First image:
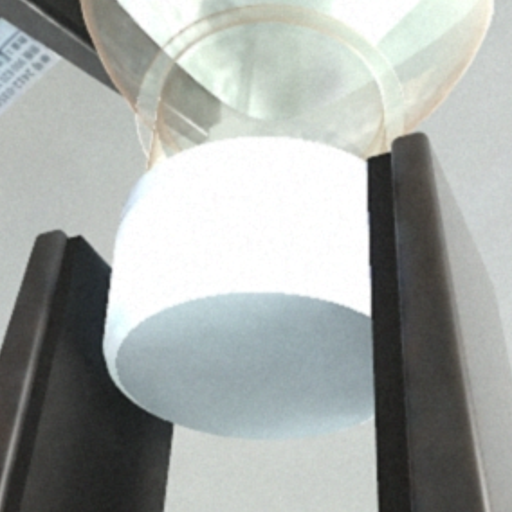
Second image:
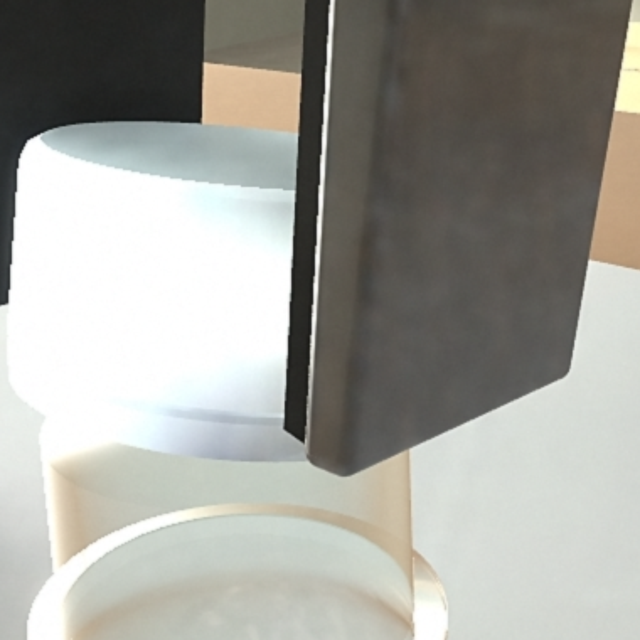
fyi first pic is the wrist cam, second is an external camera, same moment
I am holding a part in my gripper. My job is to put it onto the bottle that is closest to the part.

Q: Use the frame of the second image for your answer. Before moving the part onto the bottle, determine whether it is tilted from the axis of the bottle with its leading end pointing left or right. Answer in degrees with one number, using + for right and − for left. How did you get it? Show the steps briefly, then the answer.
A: Leading end at (221, 381)
20 mm back along its center line: (242, 158)
If it were straight, that would be at (206, 161)
The difference has a component of 36.4 px right
At about 11.84 px/mm, that's 36.4 / 11.84 = 3.1 mm
Its tail end leans asin(3.1 / 20) = 9° that way, so its leading end points left
Answer: -9
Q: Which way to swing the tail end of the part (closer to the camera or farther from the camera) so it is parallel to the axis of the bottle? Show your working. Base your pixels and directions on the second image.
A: If it were straight, the part would be seen about 67° from end-on
It's seen about 72° from end-on
Its tail end leans 72 - 67 = 5° farther from the camera, so its leading end points closer to the camera
Answer: Closer
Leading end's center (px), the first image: (265, 233)
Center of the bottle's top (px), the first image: (265, 214)
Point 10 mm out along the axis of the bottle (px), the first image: (261, 268)
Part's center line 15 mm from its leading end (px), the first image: (263, 333)
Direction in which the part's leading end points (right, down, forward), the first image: [0.03, -0.76, 0.65]
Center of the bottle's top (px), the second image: (223, 417)
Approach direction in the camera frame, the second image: [0.06, 0.95, 0.32]
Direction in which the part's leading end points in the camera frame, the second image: [-0.09, 0.97, 0.23]
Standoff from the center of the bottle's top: 3.5 mm
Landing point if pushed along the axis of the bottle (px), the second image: (223, 416)
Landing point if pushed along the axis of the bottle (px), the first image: (266, 215)
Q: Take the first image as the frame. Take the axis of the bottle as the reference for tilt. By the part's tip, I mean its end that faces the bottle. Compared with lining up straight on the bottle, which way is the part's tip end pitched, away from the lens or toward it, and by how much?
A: Toward the lens, 10°
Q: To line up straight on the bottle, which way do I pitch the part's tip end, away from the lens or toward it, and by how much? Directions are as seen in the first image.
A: Away from the lens, 10°
